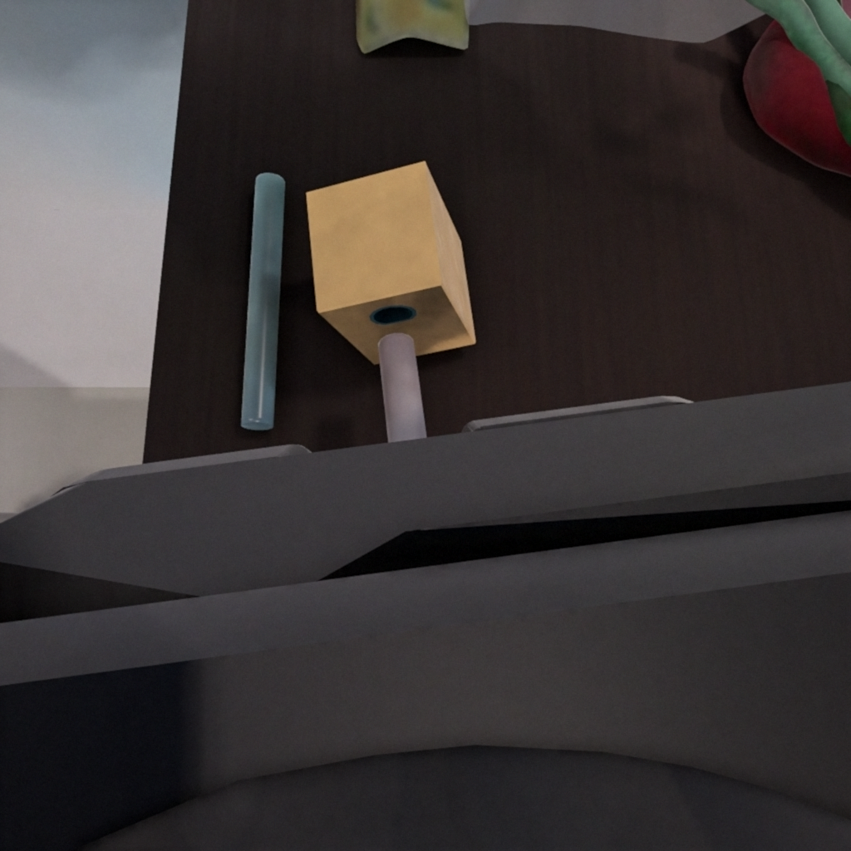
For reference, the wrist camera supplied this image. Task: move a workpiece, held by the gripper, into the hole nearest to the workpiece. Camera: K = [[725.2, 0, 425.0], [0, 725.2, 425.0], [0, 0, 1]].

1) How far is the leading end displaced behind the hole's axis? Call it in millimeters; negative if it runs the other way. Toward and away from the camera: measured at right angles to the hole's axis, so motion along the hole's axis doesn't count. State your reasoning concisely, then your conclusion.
Leading end at x=395, y=343, hole at x=393, y=315
Gap along the axis ≈ 7.2 mm
Pushed straight in, it lands at x=392, y=312
Its miss has a component of 3.1 px toward the viewer
Scale that way ≈ 1.87 px/mm
Offset = 3.1 / 1.87 = 1.7 mm
Final answer: -1.7
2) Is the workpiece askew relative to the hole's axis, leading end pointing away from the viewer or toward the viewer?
Away
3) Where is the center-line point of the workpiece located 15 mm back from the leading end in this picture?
x=403, y=404
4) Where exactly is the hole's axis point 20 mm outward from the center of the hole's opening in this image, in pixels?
x=403, y=403
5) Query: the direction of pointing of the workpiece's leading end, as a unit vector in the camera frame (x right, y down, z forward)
[-0.12, -0.87, 0.48]
